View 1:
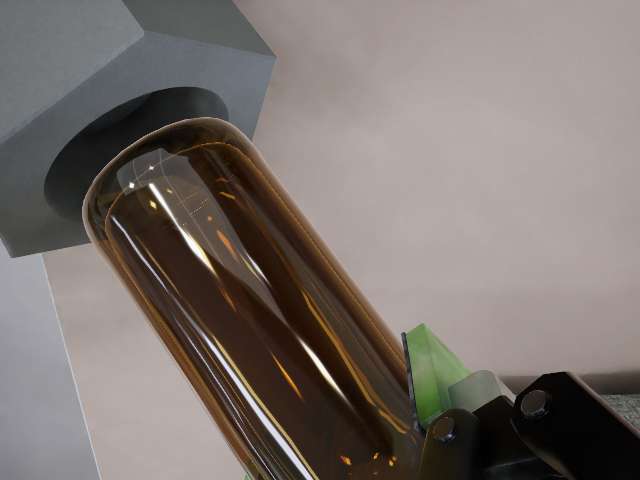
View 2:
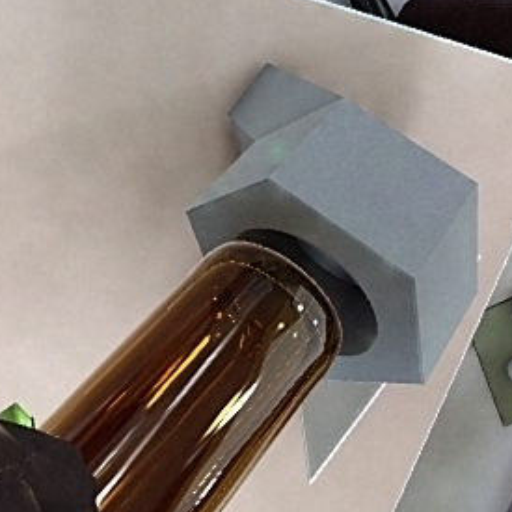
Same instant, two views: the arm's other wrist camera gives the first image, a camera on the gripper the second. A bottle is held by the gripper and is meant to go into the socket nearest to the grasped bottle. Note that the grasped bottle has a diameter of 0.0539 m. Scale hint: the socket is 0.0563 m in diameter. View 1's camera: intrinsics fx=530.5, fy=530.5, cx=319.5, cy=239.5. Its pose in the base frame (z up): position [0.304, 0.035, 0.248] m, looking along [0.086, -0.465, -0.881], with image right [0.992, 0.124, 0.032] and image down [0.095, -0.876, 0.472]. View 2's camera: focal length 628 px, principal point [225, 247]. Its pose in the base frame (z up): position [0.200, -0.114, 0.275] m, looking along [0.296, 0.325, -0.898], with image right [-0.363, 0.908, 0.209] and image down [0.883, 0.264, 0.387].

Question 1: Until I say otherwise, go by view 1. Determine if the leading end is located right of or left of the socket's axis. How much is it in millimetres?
1.9 mm right
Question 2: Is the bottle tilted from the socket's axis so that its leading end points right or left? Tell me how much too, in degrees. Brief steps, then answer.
Leading end at [159, 171]
50 mm back along its center line: [257, 307]
If it were straight, that would be at [254, 308]
The difference has a component of 2.9 px right
At about 3.64 px/mm, that's 2.9 / 3.64 = 0.8 mm
Its rear end leans asin(0.8 / 50) = 1° that way, so its leading end points left
Final answer: 1 degree left
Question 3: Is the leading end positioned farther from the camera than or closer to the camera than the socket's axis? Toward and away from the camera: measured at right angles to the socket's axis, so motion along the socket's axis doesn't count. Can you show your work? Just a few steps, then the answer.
View 1: leading end at [159, 171], socket at [144, 159]
View 2: leading end at [279, 295], socket at [298, 295]
Let g be the gap along the axis, d the offset away from view 1's camera, and s the offset to the right in view 1
s ≈ 1.9 mm
In view 1 it looks 4.9 mm out along the axis: 0.88 g + 0.48 d = 4.9
In view 2 it looks -4.8 mm across the axis (right is positive): -0.93 d + 0.38 s = -4.8
Solving: g = 2.3 mm, d = 5.9 mm
Final answer: Farther
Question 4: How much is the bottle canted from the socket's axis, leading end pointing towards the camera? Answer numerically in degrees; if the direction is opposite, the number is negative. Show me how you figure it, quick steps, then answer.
Leading end at [159, 171]
50 mm back along its center line: [257, 307]
If it were straight, that would be at [254, 308]
The difference has a component of 1.2 px farther from the camera
At about 0.61 px/mm, that's 1.2 / 0.61 = 2.0 mm
Its rear end leans asin(2.0 / 50) = 2° that way, so its leading end points closer to the camera
Final answer: 2
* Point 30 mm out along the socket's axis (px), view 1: [201, 242]
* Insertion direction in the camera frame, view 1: [-0.58, -0.79, 0.20]
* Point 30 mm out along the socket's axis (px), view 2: [245, 362]
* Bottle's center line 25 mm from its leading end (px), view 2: [233, 349]
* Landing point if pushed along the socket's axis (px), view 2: [283, 291]
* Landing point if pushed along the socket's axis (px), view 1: [155, 164]
